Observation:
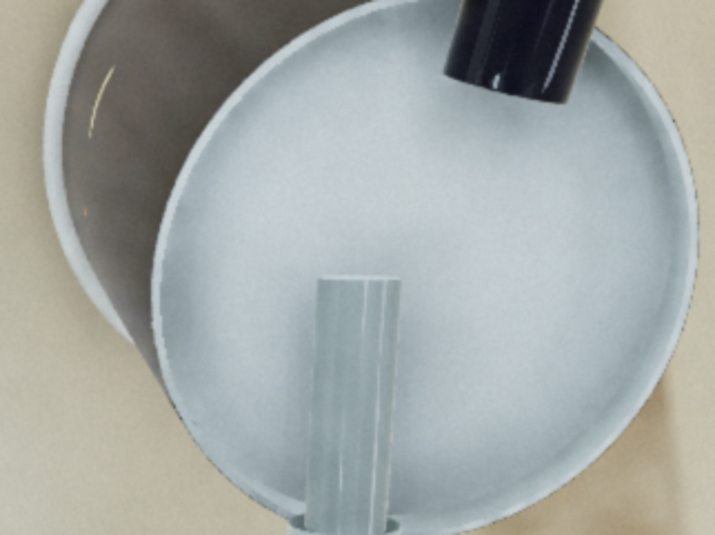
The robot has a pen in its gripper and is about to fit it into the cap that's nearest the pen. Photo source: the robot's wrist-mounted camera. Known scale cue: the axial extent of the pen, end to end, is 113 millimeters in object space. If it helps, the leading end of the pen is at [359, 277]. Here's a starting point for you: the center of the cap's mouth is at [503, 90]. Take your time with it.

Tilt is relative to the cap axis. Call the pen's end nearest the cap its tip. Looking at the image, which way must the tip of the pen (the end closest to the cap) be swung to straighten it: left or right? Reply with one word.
right
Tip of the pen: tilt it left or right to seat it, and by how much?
Right by 14°
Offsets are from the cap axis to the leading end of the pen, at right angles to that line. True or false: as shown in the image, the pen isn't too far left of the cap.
False
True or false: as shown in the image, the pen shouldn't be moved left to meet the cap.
True
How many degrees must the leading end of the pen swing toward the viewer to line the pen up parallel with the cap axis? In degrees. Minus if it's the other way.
+7
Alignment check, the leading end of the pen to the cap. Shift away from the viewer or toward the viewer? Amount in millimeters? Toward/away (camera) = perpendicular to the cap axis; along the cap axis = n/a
Can't tell exactly from this view: probably between 0 mm and 15 mm away. I'd look again from closer, or from another side.
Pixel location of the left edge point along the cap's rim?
[452, 77]
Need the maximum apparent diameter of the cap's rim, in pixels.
105 px
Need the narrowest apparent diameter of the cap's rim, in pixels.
6 px
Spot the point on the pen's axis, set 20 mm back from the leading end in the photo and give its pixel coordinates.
[348, 465]
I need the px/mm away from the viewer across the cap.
0.6
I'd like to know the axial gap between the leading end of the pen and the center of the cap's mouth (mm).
21 mm
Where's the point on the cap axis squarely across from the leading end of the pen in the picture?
[438, 293]
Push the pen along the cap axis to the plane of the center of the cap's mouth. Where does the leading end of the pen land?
[419, 71]
